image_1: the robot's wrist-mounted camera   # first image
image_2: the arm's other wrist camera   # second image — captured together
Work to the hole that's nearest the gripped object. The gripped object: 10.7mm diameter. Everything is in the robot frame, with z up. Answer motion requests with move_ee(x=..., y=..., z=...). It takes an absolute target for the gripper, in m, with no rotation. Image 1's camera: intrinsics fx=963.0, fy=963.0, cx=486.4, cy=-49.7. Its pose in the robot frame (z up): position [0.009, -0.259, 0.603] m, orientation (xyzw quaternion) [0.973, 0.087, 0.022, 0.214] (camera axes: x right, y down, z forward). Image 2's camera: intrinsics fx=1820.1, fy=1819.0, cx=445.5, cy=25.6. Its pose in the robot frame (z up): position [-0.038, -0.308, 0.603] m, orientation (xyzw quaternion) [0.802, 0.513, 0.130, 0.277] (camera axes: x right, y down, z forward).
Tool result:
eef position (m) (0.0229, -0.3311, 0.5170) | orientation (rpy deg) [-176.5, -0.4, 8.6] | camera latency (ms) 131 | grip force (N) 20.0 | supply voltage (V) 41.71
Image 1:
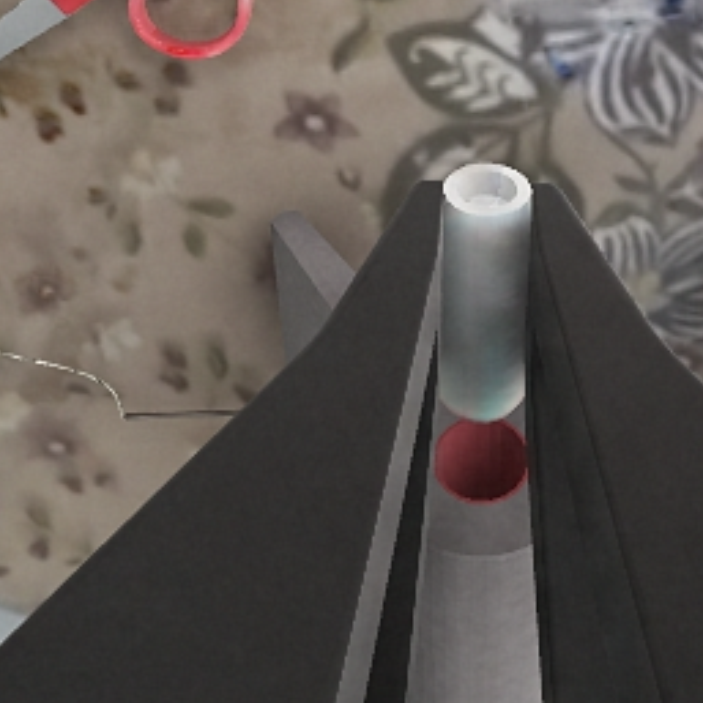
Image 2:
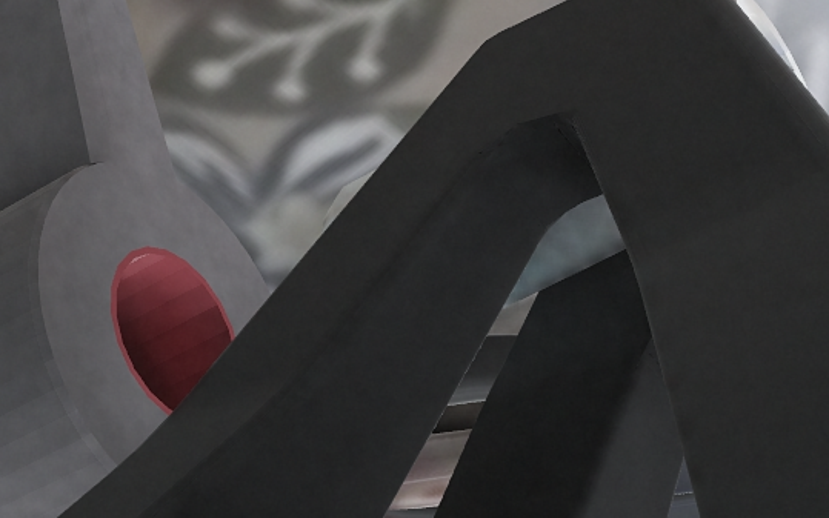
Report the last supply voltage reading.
41.71 V
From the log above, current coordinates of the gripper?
(0.0229, -0.3311, 0.5170)
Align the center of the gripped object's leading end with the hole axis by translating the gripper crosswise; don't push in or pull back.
move_ee(x=0.0232, y=-0.3311, z=0.5131)
